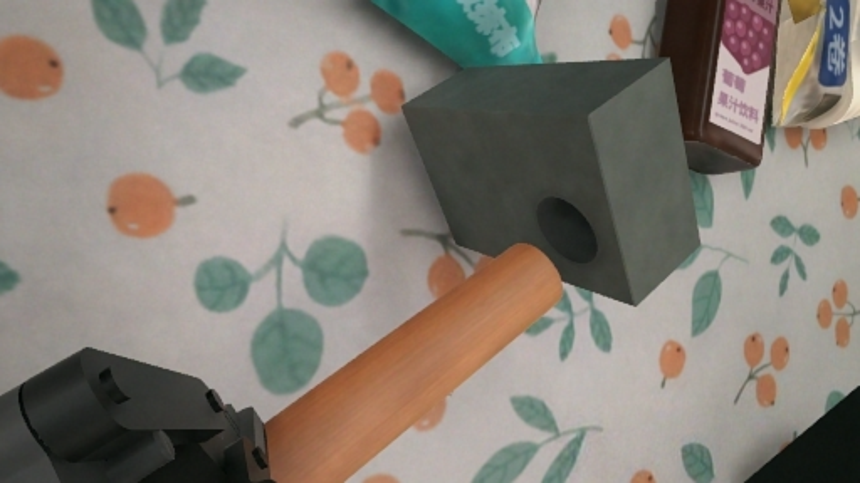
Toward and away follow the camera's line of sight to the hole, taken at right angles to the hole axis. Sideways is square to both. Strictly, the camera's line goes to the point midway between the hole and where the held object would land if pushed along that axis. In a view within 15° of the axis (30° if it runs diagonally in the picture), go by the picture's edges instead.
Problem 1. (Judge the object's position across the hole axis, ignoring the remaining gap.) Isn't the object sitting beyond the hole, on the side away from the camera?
Yes
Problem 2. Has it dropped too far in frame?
Yes
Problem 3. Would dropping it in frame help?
No
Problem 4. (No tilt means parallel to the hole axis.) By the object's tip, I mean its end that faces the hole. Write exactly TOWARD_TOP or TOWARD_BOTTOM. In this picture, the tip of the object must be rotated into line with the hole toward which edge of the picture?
TOWARD_TOP
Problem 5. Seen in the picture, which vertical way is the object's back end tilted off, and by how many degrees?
Up, 2°
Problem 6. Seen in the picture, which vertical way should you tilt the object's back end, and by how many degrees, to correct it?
Down, 2°
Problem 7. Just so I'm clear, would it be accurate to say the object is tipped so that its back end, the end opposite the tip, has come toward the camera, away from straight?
Yes
